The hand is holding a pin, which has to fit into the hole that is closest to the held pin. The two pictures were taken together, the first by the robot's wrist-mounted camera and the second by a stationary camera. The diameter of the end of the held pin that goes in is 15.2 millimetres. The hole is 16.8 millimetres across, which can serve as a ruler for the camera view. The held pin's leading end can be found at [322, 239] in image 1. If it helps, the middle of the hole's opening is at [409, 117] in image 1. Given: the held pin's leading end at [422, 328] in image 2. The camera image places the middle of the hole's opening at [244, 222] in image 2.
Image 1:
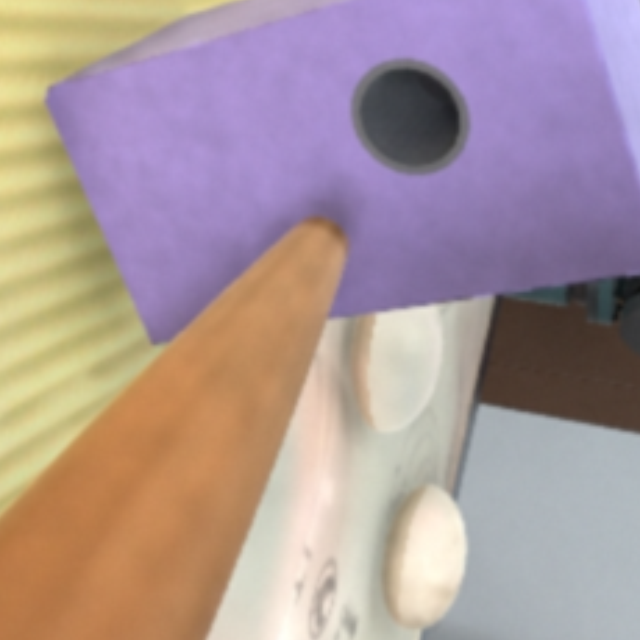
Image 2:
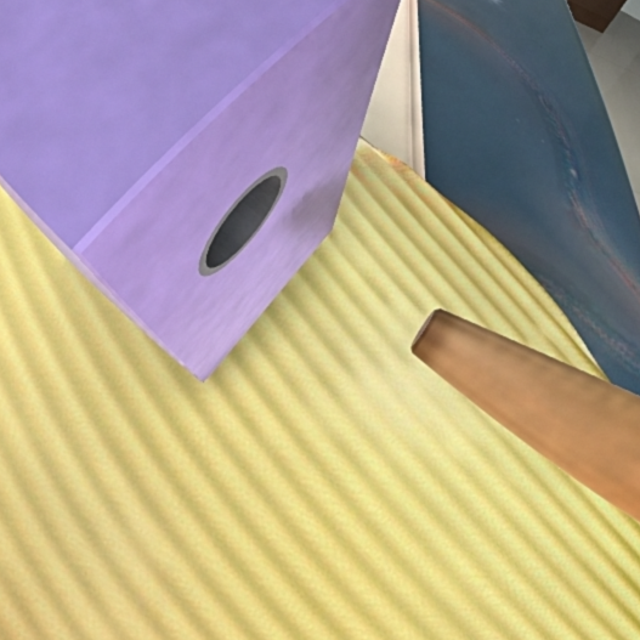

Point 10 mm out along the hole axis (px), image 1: [389, 141]
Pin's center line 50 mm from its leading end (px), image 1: [127, 543]
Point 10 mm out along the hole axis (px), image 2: [297, 264]
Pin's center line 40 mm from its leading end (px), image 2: [627, 449]
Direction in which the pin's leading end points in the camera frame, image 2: [-0.84, -0.53, 0.07]
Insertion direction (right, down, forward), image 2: [-0.80, -0.59, 0.10]
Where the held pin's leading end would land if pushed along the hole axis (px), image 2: [266, 210]
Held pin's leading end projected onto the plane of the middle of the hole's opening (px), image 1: [393, 152]
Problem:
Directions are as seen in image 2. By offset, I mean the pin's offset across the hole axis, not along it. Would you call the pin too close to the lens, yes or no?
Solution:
No
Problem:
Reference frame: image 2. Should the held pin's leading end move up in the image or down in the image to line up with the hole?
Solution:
Down
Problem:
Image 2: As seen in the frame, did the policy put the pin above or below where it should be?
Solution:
Above
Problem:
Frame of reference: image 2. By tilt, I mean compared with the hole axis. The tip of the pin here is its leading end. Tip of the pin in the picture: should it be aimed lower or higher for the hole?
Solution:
higher
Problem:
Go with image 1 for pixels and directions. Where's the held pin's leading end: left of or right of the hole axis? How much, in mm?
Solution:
Left, 3 mm
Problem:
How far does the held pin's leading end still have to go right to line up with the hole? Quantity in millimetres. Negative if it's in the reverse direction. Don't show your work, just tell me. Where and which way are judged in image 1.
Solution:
3
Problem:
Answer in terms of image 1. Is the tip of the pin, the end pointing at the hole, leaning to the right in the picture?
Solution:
No
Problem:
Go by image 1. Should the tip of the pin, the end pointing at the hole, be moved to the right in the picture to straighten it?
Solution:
Yes
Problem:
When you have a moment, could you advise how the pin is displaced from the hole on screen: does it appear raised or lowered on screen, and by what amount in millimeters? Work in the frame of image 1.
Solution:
Lowered, 6 mm
